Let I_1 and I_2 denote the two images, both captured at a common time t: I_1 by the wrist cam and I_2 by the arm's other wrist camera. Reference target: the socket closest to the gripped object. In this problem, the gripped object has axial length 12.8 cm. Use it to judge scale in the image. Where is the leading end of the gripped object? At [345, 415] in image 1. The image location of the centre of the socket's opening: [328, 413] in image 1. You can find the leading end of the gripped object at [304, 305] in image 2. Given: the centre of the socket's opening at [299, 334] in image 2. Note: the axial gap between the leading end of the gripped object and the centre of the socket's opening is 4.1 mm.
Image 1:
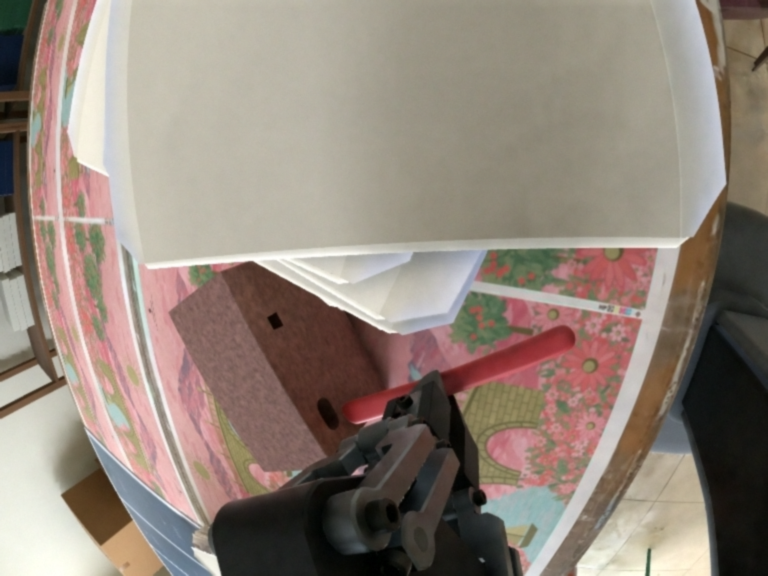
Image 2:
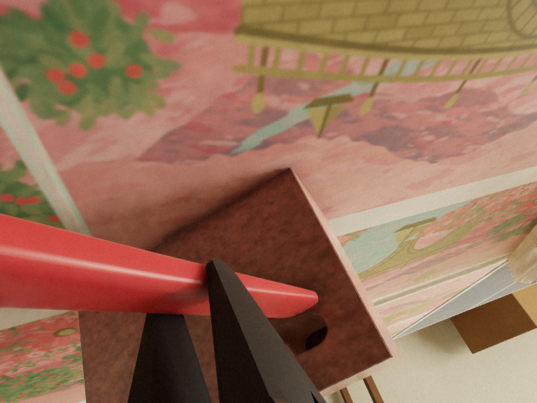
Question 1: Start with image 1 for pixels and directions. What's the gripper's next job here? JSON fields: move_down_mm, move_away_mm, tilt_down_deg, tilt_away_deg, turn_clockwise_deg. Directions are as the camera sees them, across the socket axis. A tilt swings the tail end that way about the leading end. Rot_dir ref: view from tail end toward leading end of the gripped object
{"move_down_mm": -2.7, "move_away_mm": -9.1, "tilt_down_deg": 3, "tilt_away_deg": 5, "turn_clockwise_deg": 0}

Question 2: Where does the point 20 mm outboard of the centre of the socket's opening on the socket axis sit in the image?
[356, 407]

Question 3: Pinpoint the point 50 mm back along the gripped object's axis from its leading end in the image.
[417, 393]

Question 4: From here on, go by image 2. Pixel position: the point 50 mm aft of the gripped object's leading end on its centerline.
[227, 294]

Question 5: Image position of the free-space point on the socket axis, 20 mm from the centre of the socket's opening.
[279, 329]

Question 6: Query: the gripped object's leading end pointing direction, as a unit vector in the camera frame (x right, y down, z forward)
[0.42, 0.30, 0.86]

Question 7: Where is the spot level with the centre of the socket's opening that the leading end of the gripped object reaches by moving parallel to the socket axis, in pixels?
[307, 307]

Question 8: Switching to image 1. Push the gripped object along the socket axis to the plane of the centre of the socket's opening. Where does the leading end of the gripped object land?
[339, 416]

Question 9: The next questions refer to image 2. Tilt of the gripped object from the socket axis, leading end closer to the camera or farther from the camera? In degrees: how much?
Closer, 1 degree
